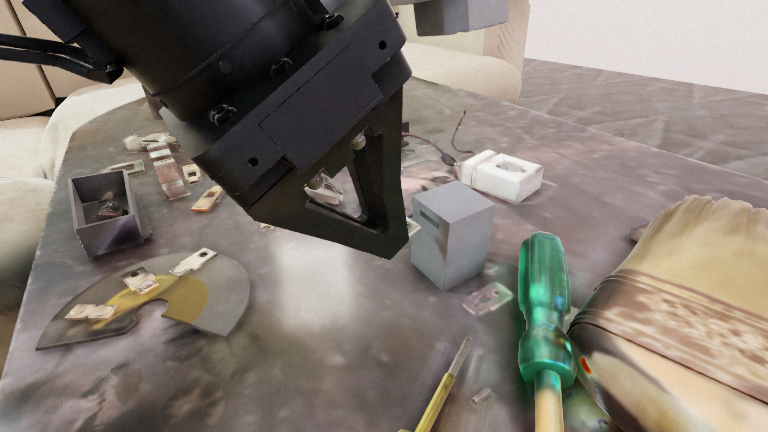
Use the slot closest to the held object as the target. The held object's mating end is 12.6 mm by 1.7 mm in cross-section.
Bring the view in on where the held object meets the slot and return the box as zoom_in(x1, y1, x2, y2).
zoom_in(370, 180, 470, 280)
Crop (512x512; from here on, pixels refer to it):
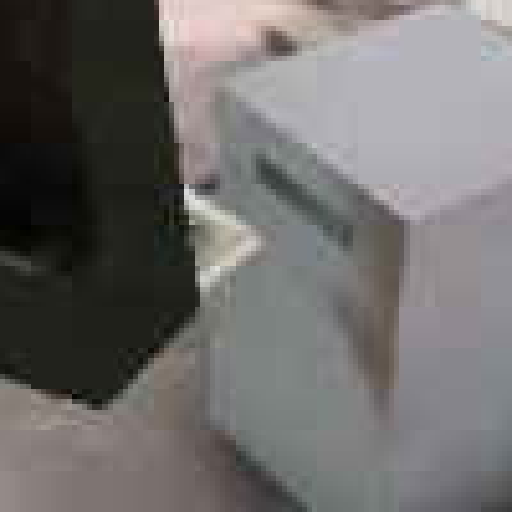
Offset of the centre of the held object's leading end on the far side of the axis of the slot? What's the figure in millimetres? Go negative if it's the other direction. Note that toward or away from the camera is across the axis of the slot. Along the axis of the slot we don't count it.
-0.6
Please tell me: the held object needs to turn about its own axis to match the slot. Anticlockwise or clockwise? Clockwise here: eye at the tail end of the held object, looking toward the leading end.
clockwise
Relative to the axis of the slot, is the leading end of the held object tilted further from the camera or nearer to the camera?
nearer
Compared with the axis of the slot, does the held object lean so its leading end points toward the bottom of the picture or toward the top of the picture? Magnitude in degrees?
16° up
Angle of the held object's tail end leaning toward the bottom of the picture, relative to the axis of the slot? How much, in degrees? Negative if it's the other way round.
16
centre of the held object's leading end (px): (220,212)
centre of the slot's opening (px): (302,201)
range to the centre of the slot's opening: 20.4 cm
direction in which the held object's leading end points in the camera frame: [0.76, -0.59, 0.26]
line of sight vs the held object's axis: 72°
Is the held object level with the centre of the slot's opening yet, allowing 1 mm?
no
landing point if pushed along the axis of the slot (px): (297,181)
